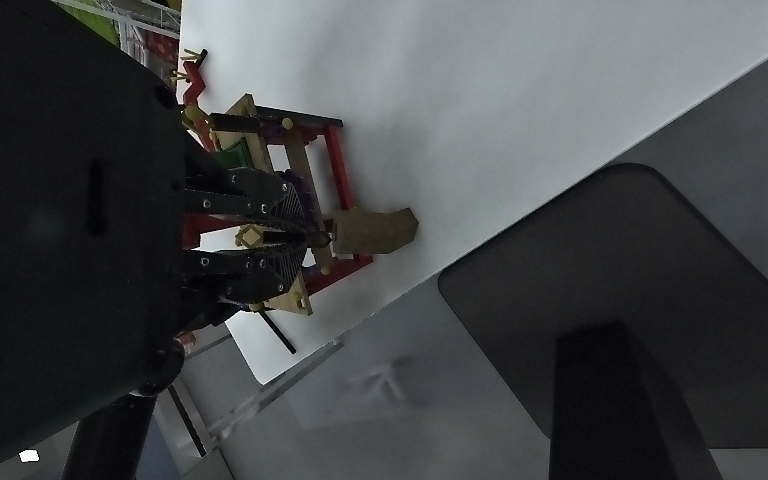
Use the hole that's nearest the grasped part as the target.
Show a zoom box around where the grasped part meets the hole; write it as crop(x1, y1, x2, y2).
crop(260, 200, 360, 300)
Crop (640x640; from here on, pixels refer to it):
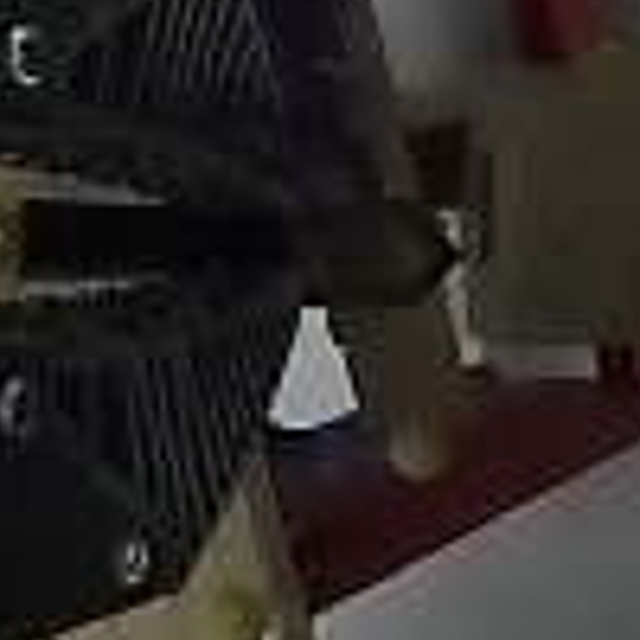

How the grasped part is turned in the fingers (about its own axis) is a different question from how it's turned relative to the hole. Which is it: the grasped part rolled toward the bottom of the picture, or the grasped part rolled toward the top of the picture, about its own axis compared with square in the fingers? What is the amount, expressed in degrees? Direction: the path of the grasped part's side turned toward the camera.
Unclear from this view: somewhere between 32° up and 3° up. I'd look again from closer, or from another side.

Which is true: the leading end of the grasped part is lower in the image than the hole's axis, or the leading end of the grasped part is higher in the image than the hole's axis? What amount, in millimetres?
Lower, 6.9 mm

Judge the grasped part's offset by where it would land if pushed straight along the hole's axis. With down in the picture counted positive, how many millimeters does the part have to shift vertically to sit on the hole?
-6.9 mm

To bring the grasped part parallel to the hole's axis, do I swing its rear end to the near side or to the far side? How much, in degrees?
Far side, 9°

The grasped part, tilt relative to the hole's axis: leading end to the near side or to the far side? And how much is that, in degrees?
Far side, 9°

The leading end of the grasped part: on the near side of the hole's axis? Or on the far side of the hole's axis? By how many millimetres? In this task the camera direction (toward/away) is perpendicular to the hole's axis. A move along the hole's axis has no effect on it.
Unclear from this view: somewhere between 3.0 mm to the near side and 15.0 mm to the far side. I'd look again from closer, or from another side.
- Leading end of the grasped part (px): (460, 256)
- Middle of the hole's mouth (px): (486, 207)
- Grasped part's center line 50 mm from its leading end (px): (73, 242)
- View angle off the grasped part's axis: 70°
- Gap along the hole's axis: 3.2 mm
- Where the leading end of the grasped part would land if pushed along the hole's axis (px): (483, 256)
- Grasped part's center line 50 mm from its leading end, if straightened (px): (70, 249)
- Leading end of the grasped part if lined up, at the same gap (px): (463, 206)
